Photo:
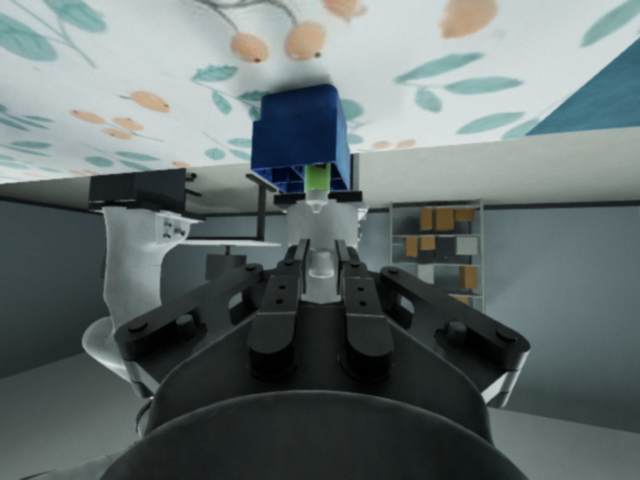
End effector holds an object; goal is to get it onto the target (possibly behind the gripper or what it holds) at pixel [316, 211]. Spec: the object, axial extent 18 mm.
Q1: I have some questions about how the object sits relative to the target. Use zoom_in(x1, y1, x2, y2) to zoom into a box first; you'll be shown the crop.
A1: zoom_in(250, 170, 360, 280)
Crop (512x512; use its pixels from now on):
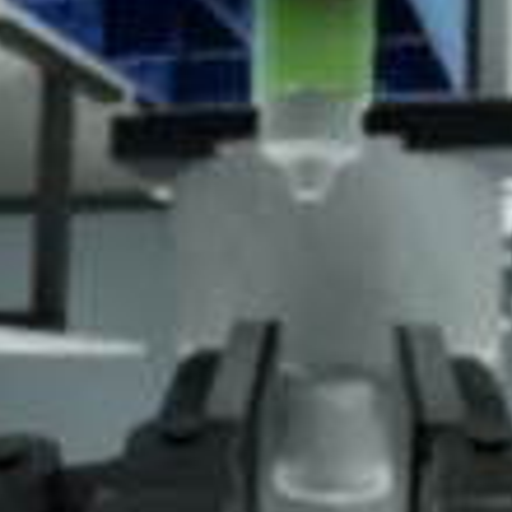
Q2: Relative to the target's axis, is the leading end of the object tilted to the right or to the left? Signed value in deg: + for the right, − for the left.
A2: 0
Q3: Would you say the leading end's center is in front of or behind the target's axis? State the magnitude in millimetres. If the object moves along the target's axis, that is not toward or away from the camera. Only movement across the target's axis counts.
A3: Unclear from this view: somewhere between 1.0 mm behind and 16.0 mm behind. A closer look or another angle would help.
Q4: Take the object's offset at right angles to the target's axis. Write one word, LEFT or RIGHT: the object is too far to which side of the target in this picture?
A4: RIGHT
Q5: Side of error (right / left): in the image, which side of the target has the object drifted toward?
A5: Right
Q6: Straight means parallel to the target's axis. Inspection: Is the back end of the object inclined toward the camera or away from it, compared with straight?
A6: The back end is inclined 9° away from the camera.
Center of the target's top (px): (309, 195)
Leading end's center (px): (335, 369)
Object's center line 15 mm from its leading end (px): (332, 465)
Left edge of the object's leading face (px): (276, 368)
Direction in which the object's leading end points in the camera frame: [0.02, -1.00, -0.09]
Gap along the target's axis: 25.5 mm
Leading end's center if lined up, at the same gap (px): (304, 367)
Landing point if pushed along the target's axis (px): (338, 204)
